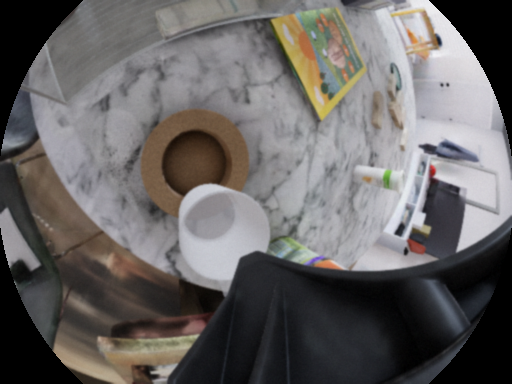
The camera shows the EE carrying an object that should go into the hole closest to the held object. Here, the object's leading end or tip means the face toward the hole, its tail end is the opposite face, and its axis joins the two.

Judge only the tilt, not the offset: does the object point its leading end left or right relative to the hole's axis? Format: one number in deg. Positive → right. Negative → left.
5
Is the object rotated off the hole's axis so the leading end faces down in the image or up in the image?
Down
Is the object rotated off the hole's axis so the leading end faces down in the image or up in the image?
Down
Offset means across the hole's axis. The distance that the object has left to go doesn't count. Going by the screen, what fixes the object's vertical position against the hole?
Bring it higher
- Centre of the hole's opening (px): (198, 165)
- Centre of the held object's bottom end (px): (209, 214)
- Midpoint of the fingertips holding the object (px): (252, 257)
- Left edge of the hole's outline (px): (161, 169)
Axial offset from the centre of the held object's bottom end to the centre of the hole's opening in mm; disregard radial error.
Unclear from nearly end-on: about 0 to 6 mm. A look from the side would help.
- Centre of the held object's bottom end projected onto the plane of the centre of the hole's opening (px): (208, 213)
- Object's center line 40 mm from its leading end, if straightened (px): (230, 240)
